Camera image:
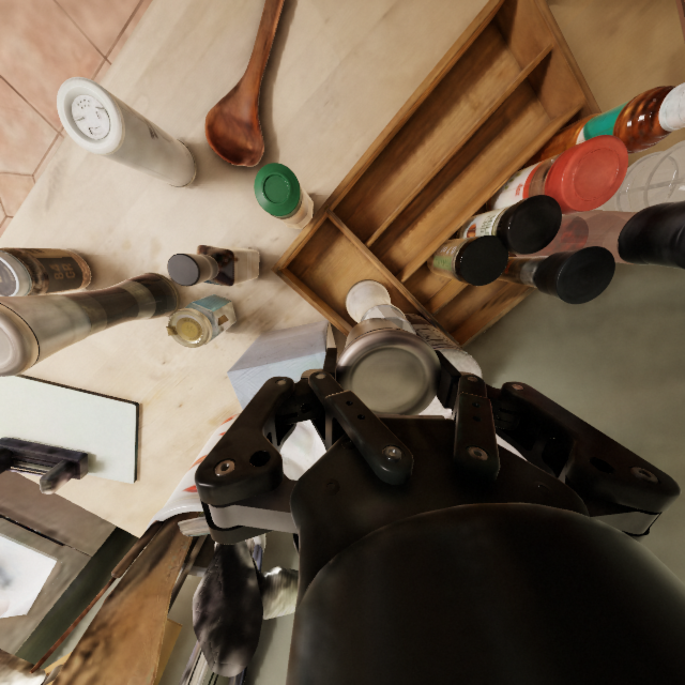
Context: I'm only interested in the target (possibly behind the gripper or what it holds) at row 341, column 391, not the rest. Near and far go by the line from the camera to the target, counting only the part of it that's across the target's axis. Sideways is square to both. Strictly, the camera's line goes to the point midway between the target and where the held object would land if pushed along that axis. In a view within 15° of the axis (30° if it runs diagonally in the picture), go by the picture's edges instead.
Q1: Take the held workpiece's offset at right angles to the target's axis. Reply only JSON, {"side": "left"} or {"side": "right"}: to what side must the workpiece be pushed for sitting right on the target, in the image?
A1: {"side": "right"}
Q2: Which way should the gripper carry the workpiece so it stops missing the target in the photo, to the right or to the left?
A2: It should carry it to the right.
